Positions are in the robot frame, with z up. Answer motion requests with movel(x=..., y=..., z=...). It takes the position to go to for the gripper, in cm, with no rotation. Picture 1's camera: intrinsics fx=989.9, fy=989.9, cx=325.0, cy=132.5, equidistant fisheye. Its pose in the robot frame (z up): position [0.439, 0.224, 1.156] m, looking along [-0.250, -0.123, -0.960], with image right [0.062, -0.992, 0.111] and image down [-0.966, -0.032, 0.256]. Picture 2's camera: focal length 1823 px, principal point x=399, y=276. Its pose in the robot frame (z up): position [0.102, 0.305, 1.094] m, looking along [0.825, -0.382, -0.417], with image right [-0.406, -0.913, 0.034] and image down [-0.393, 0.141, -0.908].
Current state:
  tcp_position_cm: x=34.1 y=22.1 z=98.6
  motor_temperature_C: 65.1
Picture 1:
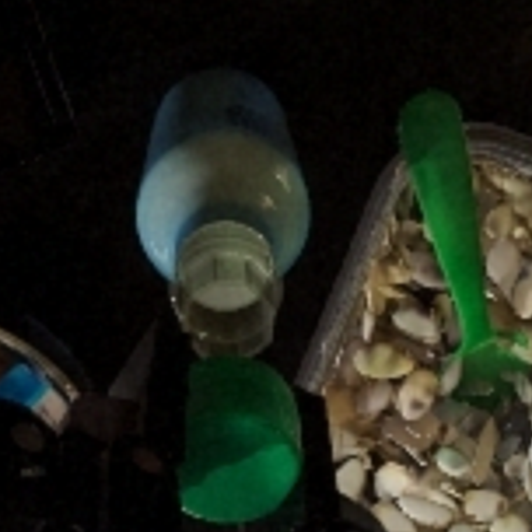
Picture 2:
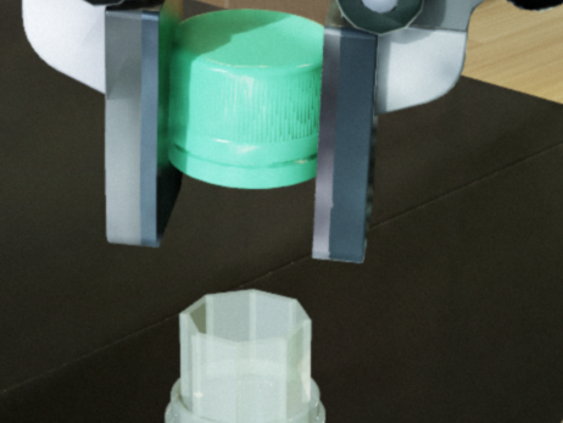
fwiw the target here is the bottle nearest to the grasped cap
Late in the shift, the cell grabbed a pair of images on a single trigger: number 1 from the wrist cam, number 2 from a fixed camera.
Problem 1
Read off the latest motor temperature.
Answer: 65.1 C
